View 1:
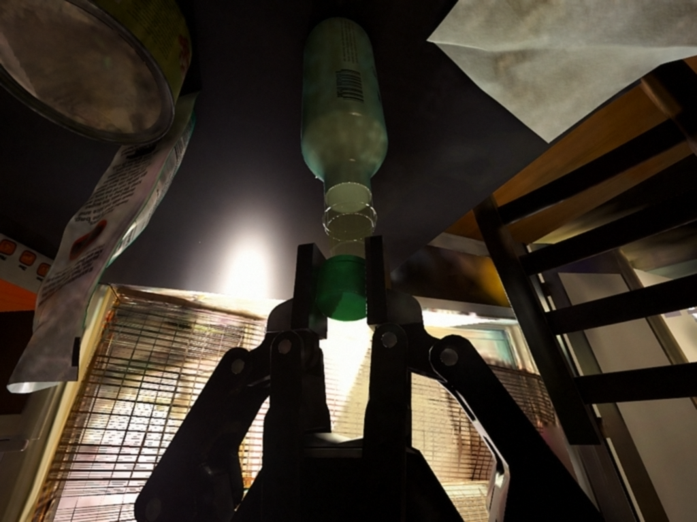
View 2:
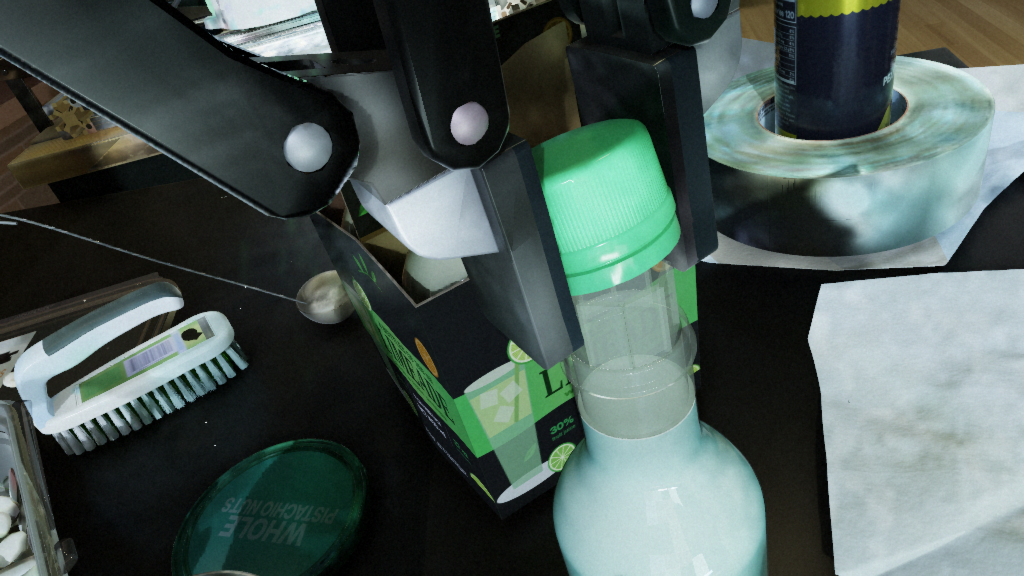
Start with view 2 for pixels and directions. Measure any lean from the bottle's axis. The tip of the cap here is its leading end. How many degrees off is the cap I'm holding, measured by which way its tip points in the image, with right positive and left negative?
10°
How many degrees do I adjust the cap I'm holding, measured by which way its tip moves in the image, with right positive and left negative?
-10°
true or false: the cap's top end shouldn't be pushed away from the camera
true
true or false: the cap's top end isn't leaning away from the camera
false
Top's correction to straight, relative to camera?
10° toward the camera.
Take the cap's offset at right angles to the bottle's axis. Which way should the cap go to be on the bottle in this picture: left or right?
right
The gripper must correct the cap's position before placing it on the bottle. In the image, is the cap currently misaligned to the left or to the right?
To the left
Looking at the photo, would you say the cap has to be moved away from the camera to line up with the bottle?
Yes
